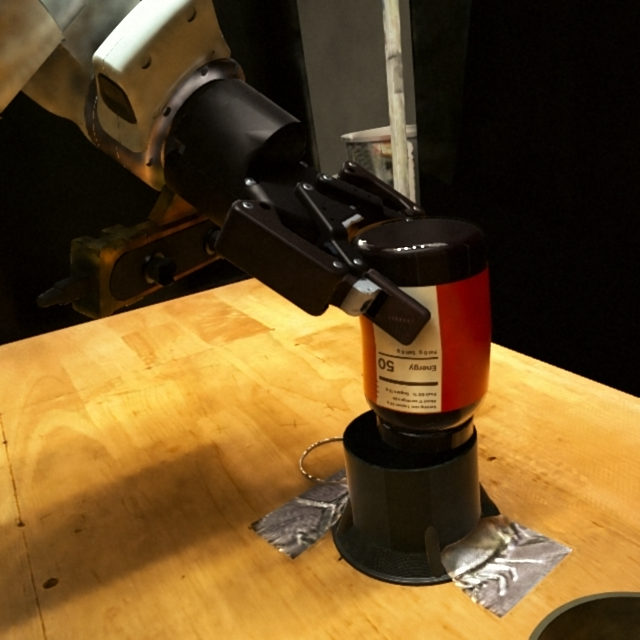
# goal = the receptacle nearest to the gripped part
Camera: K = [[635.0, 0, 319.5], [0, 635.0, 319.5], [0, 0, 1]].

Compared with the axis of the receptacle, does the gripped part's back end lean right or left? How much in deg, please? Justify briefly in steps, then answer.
Lower end at (424, 426)
50 mm back along its center line: (420, 349)
If it were straight, that would be at (419, 349)
The difference has a component of 1.4 px right
At about 1.79 px/mm, that's 1.4 / 1.79 = 0.8 mm
Its back end leans asin(0.8 / 50) = 1° that way, so its lower end points left
So: Right, 1 degree

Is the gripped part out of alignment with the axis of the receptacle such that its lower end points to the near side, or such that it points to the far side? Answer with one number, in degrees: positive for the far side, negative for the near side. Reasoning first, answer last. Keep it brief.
Lower end at (424, 426)
50 mm back along its center line: (420, 349)
If it were straight, that would be at (419, 349)
The difference has a component of 0.4 px to the near side
At about 0.7 px/mm, that's 0.4 / 0.7 = 0.6 mm
Its back end leans asin(0.6 / 50) = 1° that way, so its lower end points to the far side
So: 1

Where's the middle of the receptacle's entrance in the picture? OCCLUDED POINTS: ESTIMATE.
(408, 432)

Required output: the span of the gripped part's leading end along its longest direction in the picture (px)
96 px

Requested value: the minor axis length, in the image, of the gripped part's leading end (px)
49 px

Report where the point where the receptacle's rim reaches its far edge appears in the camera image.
(407, 402)

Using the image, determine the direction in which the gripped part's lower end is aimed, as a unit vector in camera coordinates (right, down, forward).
[0.10, 0.93, 0.35]

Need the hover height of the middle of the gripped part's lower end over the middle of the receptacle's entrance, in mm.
3.9 mm

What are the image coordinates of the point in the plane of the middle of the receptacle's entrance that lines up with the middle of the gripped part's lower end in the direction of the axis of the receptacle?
(425, 432)
